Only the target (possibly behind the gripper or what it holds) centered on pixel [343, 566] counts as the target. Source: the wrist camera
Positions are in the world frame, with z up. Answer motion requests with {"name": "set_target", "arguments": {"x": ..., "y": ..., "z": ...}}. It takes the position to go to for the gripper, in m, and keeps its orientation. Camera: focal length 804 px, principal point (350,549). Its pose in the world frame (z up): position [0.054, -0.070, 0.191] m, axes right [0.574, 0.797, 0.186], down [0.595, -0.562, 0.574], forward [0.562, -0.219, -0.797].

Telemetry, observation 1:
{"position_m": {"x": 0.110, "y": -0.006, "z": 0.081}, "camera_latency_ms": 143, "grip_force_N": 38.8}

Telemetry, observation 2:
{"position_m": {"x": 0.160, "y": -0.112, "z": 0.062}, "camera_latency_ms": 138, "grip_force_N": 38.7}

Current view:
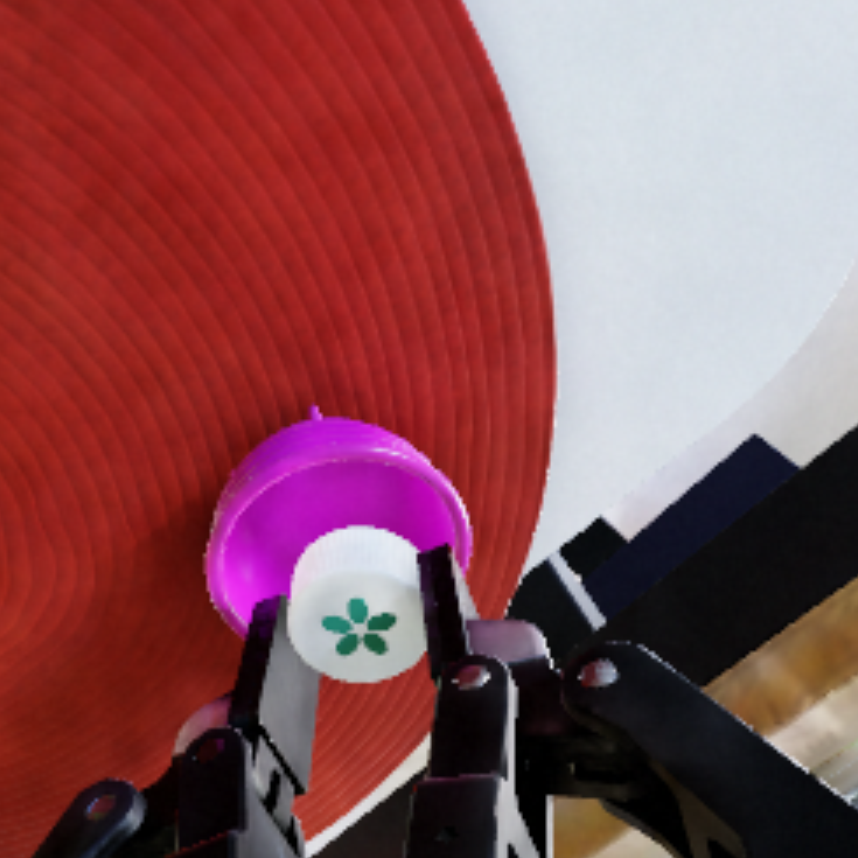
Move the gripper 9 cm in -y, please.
{"name": "set_target", "arguments": {"x": 0.160, "y": -0.202, "z": 0.062}}
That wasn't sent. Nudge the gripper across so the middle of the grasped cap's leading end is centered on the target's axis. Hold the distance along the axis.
{"name": "set_target", "arguments": {"x": 0.158, "y": -0.114, "z": 0.062}}
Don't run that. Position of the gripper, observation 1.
{"x": 0.110, "y": -0.006, "z": 0.081}
